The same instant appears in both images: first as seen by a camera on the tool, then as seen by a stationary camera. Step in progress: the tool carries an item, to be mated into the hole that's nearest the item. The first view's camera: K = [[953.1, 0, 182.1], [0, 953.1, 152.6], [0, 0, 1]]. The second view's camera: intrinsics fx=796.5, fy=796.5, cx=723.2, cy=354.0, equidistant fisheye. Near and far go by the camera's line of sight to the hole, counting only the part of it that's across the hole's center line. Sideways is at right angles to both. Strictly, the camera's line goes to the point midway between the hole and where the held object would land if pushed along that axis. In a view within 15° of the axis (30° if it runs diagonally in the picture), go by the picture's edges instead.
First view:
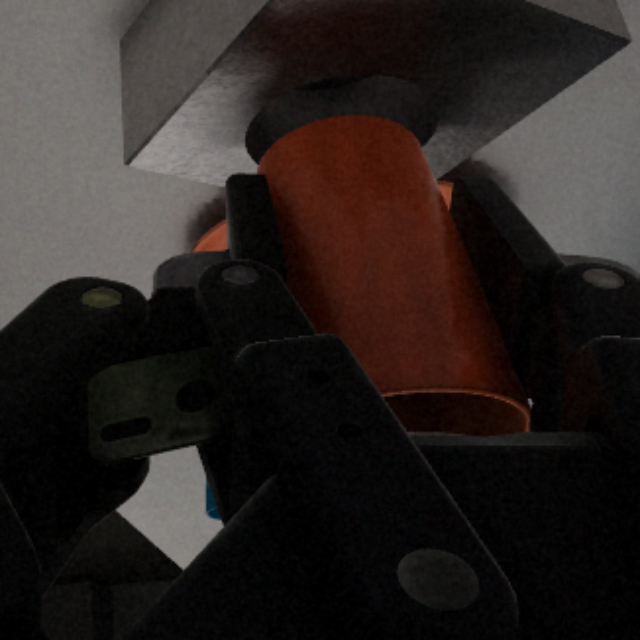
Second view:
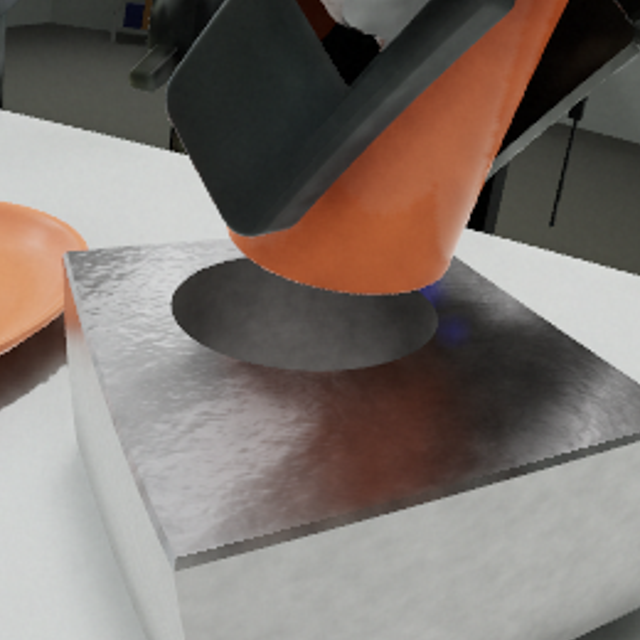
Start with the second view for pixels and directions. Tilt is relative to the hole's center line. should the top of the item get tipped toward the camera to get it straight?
no
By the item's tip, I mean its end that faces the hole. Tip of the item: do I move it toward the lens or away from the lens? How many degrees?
Toward the lens, 4°
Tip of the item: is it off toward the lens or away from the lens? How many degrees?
Away from the lens, 4°
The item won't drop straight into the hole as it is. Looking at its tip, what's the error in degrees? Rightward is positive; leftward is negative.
-5°
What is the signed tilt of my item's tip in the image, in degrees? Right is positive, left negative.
-5°
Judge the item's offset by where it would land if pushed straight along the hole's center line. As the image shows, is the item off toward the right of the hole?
Yes
